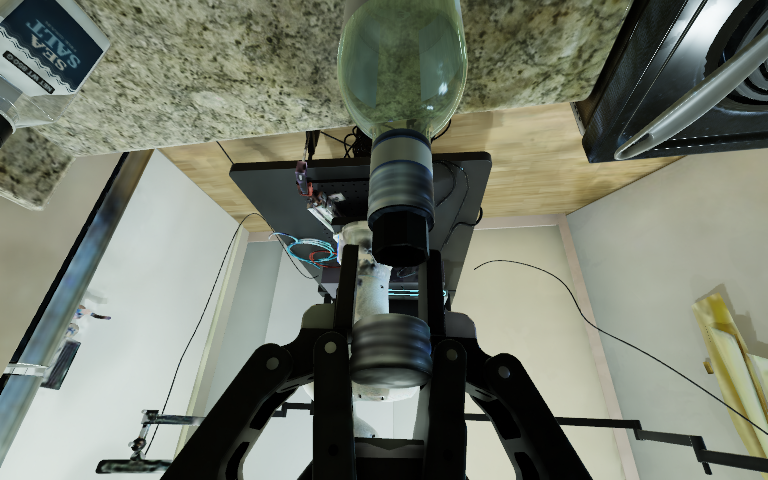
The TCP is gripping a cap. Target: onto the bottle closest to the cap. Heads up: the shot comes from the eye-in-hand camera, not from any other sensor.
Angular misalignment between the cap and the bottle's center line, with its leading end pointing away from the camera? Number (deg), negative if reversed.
9

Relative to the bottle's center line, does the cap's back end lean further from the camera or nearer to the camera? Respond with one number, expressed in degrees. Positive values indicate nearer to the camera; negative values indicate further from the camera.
9

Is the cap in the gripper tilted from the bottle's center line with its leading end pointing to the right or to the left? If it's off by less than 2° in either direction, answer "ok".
ok

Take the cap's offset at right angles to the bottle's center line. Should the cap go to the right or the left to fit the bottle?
It should go to the right.

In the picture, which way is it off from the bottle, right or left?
left

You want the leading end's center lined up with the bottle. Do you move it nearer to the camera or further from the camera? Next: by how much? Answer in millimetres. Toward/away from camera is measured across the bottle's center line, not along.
Nearer, 4.0 mm

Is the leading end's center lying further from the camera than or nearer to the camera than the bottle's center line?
Further
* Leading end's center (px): (390, 329)
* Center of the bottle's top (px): (400, 256)
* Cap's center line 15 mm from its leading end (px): (390, 369)
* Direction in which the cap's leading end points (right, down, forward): [0.02, -0.80, 0.61]
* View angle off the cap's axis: 68°
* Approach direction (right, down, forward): [0.03, -0.88, 0.47]
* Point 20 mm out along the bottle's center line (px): (400, 303)

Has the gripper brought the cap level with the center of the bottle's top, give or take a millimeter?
No
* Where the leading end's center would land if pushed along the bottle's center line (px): (392, 260)
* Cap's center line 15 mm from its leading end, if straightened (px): (390, 371)
